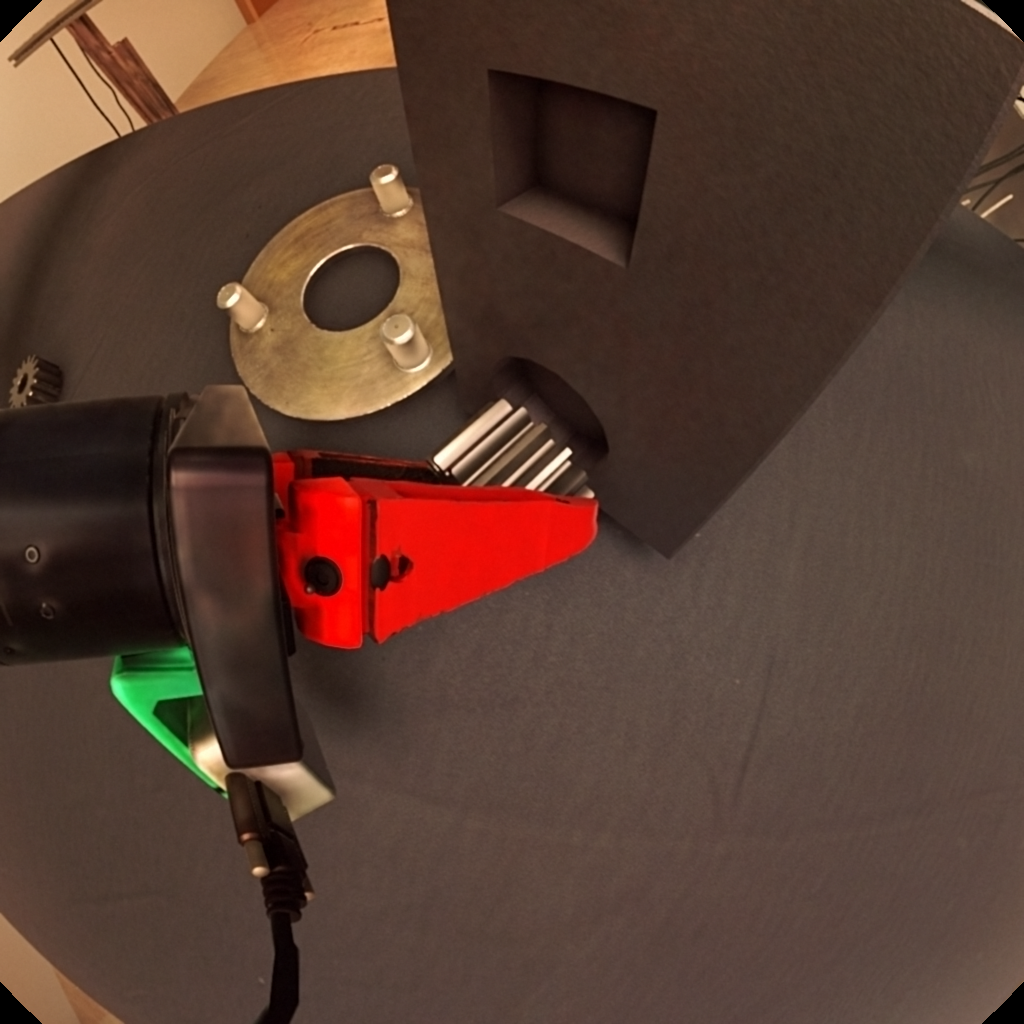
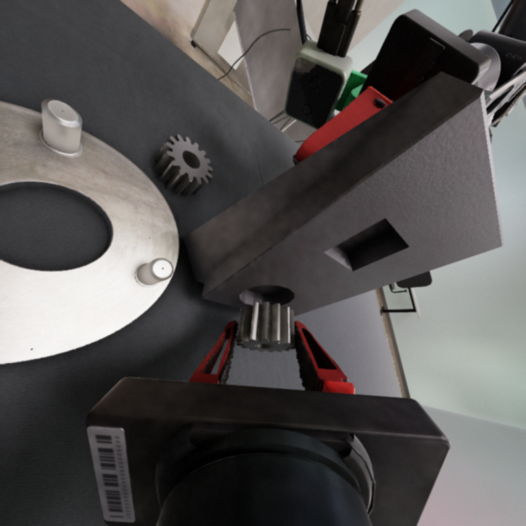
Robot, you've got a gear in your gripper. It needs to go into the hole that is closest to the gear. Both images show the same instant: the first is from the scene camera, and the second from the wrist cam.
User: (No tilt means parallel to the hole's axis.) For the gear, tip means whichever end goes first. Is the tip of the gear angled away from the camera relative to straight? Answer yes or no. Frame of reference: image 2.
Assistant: yes
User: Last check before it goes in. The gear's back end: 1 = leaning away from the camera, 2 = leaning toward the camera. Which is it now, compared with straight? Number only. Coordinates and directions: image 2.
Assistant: 2
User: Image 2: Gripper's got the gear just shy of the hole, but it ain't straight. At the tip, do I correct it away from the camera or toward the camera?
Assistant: Toward
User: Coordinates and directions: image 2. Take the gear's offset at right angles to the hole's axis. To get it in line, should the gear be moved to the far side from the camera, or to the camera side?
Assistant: To the camera side, 7.4 mm.
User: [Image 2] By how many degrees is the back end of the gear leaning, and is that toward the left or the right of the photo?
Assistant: 4.6°, toward the left.
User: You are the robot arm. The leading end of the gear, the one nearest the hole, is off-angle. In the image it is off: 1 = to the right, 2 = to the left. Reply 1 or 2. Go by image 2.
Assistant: 1
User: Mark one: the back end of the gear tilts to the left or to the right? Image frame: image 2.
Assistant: left
